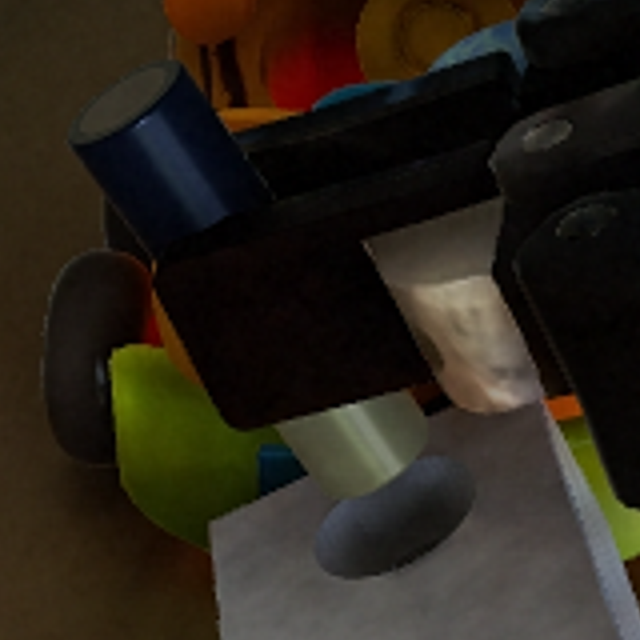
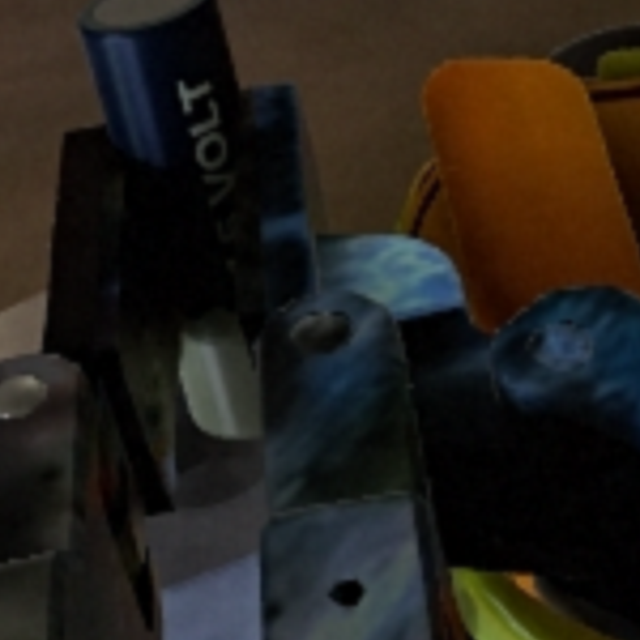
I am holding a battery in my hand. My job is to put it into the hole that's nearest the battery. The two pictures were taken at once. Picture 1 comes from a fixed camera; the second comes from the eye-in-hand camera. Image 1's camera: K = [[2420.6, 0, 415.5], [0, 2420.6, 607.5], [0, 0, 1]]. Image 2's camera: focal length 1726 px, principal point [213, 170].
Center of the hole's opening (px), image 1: [395, 516]
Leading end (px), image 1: [381, 464]
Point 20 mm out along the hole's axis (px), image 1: [312, 374]
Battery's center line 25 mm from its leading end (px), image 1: [260, 293]
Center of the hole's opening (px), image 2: [200, 446]
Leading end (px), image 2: [256, 409]
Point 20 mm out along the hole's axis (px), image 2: [159, 307]
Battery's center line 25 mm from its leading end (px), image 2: [204, 220]
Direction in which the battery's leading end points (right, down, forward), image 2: [0.23, 0.86, 0.45]
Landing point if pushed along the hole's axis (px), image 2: [260, 426]
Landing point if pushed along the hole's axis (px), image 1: [391, 481]
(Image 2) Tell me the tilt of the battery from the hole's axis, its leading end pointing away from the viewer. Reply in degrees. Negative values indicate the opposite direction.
-5
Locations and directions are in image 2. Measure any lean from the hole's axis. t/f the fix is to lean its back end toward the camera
true
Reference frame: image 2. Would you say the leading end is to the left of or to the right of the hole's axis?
Right
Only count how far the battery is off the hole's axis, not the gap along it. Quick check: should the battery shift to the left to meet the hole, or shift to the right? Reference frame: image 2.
It should shift to the left.
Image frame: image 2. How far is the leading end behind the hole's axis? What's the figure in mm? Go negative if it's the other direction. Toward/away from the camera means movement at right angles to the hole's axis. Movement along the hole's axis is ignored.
0.4
